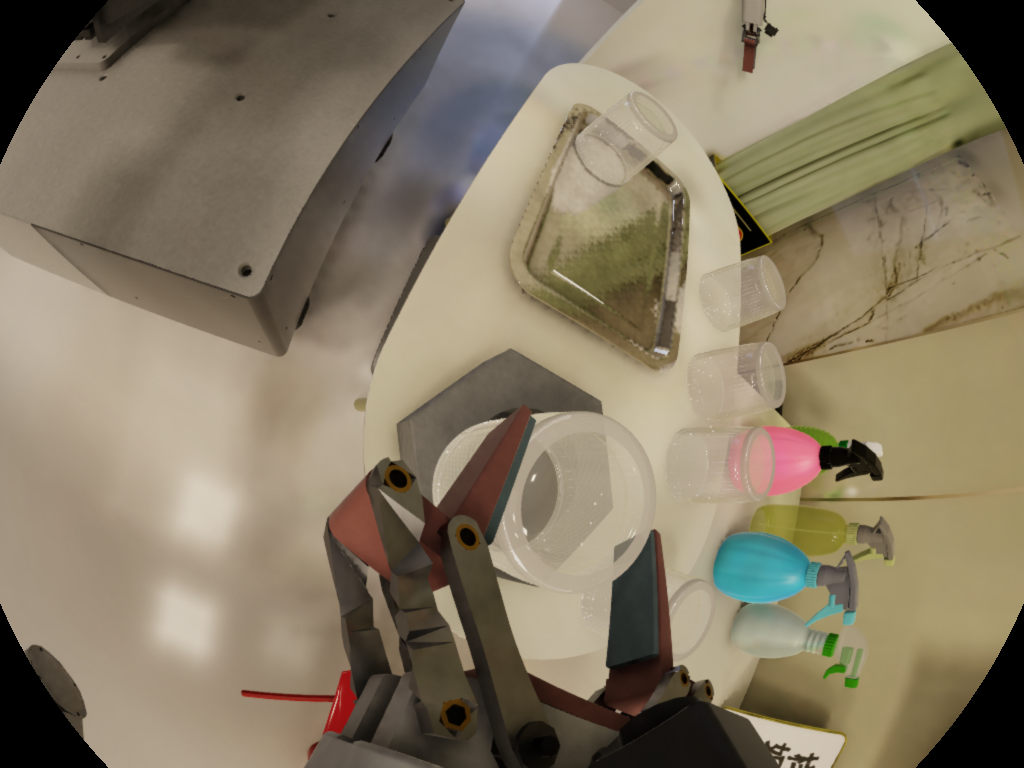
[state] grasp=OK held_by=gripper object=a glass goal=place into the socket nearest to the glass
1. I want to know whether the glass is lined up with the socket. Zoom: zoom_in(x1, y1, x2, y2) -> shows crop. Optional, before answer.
zoom_in(310, 280, 680, 650)
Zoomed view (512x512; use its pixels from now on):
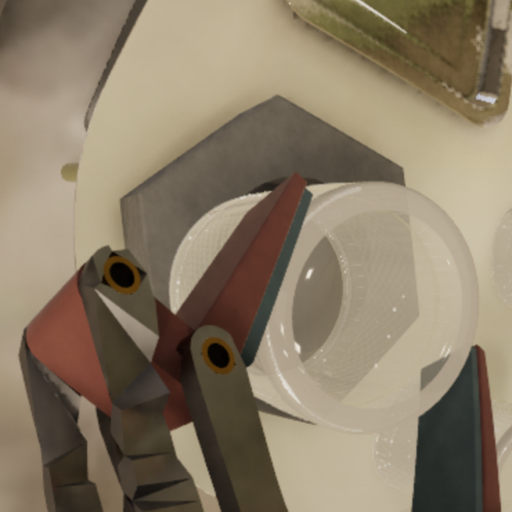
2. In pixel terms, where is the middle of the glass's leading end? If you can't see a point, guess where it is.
(264, 290)
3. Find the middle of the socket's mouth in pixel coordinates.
(299, 266)
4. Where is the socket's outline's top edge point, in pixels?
(312, 178)
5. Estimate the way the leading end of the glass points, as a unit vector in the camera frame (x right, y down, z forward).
[-0.37, 0.19, 0.91]
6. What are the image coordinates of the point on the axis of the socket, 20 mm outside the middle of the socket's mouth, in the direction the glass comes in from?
(322, 268)
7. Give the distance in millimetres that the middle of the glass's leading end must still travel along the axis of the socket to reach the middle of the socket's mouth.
10.6 mm
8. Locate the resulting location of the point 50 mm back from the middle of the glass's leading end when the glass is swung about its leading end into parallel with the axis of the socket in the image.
(328, 304)
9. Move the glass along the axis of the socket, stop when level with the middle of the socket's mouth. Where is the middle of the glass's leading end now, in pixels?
(253, 288)
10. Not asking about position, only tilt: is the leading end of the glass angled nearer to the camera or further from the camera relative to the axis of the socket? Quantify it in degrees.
Further, 6°
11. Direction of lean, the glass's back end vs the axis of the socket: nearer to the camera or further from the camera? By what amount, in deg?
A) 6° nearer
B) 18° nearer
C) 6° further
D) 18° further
A
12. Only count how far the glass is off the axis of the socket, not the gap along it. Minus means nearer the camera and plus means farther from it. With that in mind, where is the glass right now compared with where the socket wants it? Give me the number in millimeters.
-20.4 mm
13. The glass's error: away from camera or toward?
Toward the camera.
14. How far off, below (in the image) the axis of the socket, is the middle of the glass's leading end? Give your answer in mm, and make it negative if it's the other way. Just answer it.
+13.1
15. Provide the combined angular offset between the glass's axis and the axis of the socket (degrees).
6°
